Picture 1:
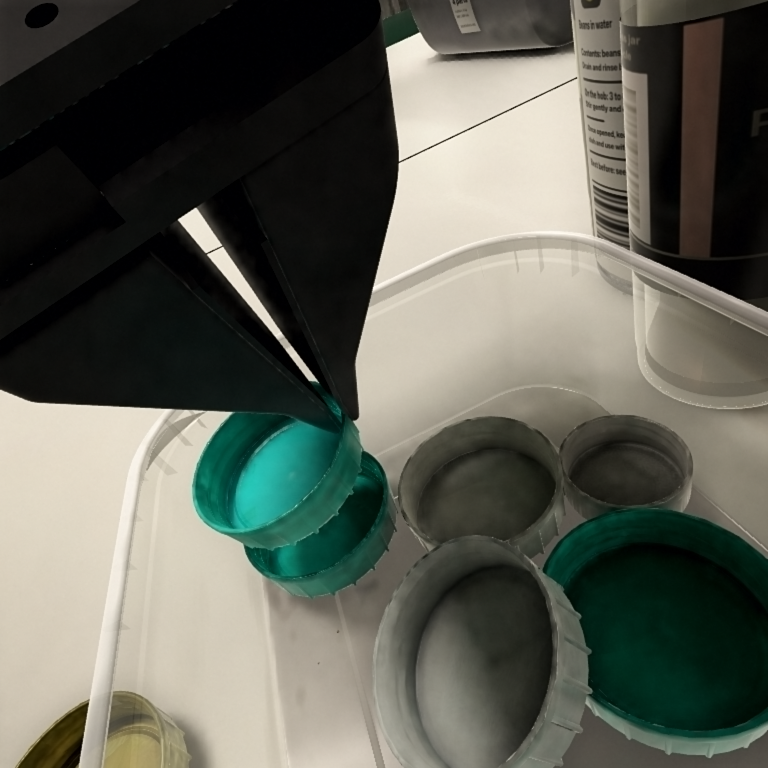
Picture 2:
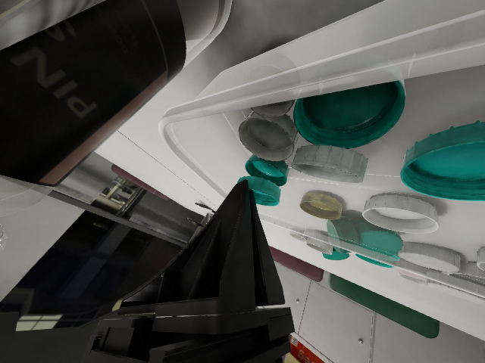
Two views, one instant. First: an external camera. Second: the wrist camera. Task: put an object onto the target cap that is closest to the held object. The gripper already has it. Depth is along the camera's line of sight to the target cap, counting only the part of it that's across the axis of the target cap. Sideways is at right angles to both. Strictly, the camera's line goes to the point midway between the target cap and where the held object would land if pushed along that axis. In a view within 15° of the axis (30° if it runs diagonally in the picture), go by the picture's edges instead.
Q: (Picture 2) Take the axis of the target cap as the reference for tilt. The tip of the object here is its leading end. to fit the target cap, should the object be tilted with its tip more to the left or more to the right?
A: right
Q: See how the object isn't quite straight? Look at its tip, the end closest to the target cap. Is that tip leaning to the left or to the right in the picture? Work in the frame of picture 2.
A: Left
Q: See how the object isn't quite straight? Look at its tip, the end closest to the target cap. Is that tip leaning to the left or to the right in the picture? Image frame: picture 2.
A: Left
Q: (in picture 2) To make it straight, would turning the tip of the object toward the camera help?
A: No
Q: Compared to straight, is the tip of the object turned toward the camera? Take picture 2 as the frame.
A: Yes
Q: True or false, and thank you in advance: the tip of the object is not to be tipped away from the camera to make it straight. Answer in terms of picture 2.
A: False
